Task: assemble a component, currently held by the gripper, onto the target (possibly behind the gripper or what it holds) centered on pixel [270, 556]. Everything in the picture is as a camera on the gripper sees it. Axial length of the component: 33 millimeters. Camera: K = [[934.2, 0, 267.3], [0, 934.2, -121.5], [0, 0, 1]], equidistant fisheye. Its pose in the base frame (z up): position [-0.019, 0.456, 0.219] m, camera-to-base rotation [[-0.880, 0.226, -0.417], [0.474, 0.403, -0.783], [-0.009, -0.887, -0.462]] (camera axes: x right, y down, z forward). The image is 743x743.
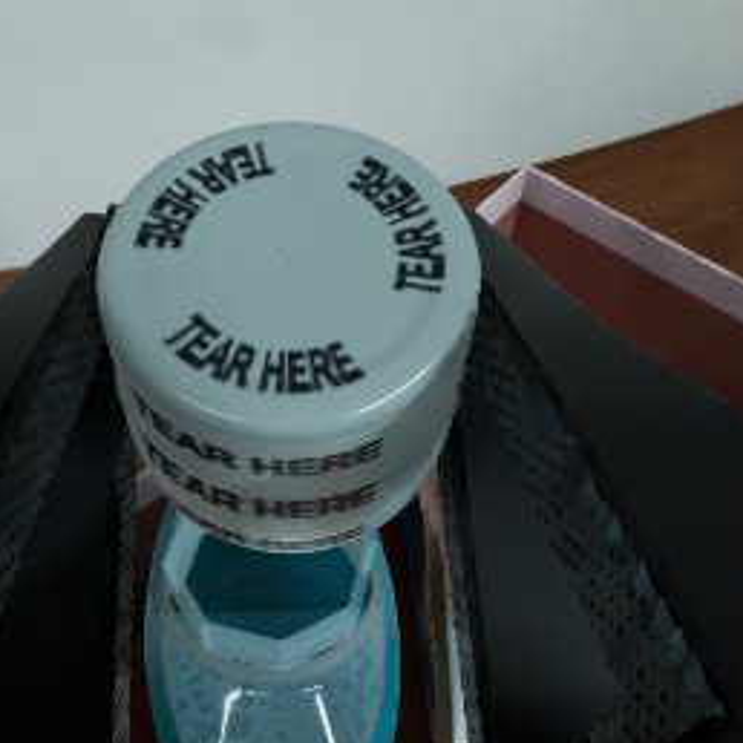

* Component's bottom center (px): [290, 418]
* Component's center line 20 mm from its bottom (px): [289, 330]
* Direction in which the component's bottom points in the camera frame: [0.02, 0.84, 0.55]
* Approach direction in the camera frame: [0.01, 0.89, 0.46]
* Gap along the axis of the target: 26.8 mm
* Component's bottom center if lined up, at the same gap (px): [268, 468]
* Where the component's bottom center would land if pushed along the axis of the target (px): [288, 514]
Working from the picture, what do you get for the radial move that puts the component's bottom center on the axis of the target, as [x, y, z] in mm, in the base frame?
[5.0, 4.4, 0.0]
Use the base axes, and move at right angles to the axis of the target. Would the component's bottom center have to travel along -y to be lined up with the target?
No
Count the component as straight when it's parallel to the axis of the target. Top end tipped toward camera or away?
toward
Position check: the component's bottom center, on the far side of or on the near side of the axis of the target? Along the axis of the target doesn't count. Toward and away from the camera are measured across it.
Far side
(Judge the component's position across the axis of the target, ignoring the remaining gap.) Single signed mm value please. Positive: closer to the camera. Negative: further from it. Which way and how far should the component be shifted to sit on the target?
6.3
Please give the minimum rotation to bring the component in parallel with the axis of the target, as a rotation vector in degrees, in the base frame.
[5, -3, 0]
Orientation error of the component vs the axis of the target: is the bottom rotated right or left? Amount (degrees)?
Right, 1°
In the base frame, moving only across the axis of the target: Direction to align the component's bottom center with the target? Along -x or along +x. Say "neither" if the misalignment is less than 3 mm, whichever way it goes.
+x
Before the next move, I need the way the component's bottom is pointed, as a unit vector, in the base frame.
[-0.06, -0.08, -0.99]
